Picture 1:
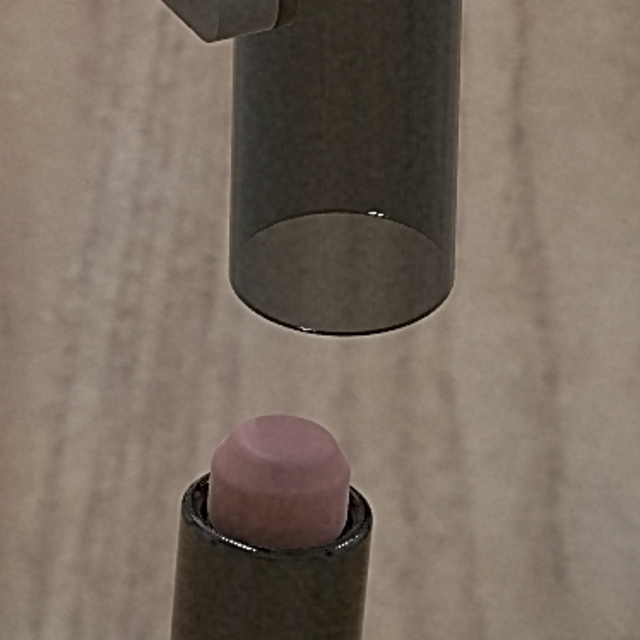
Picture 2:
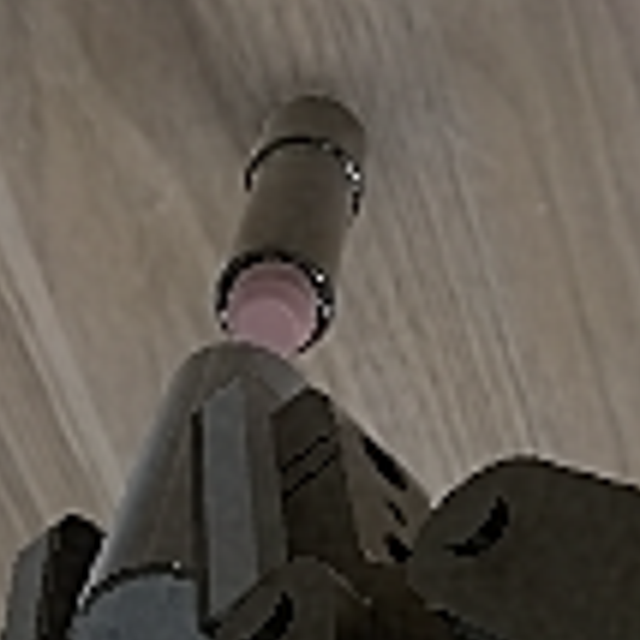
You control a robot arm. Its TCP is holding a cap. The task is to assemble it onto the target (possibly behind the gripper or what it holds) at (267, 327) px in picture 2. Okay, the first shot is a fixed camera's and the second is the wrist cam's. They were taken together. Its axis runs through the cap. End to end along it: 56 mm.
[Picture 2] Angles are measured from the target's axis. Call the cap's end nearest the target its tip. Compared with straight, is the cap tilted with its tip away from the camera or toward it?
It's tilted with its tip away from the camera.

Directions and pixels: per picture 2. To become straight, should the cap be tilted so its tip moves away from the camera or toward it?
It should be tilted so its tip moves toward the camera.

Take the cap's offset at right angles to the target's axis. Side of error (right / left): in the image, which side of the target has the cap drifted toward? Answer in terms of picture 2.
Left

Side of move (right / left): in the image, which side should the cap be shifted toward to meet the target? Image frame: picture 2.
Right

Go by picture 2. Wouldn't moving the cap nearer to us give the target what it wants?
Yes

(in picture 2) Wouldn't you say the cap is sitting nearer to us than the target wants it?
No

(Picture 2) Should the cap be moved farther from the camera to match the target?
No
